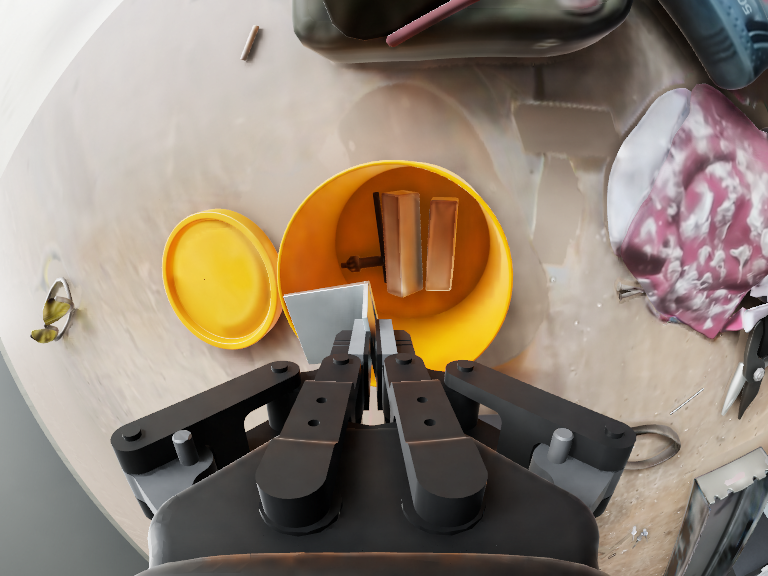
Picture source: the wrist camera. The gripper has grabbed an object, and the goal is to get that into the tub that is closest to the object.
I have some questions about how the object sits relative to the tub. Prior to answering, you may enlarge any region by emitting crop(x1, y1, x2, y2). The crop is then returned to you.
crop(170, 126, 620, 576)
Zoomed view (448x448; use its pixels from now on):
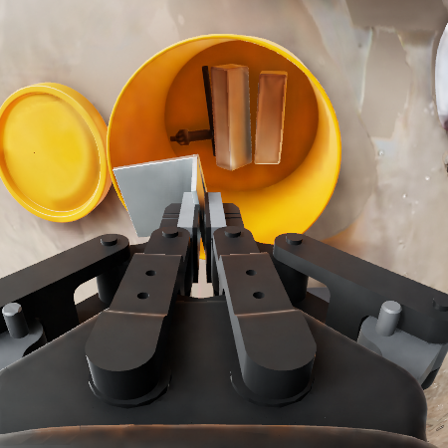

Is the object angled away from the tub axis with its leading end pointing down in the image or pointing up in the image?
Up

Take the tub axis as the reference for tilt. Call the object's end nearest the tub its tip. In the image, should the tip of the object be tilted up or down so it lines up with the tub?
down

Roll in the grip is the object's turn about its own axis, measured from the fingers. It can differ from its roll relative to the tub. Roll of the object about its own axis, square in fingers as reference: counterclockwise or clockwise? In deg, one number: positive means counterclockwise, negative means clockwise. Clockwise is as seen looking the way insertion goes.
12

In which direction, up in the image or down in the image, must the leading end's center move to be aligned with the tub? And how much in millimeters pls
18.7 mm up

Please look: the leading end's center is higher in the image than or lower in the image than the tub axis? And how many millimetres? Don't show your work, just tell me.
18.7 mm lower

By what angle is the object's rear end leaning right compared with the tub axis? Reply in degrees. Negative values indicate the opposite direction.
12

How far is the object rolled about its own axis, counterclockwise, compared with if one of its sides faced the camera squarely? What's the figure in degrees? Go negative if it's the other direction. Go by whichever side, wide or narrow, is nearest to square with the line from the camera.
25

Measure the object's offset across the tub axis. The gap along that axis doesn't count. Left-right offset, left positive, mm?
24.1 mm
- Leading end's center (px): (165,198)
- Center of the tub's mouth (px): (218,159)
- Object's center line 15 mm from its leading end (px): (162,214)
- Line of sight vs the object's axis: 29°
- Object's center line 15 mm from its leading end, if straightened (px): (155,212)
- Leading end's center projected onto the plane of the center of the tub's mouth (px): (170,191)
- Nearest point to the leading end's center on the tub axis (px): (215,165)
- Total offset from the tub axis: 30.6 mm
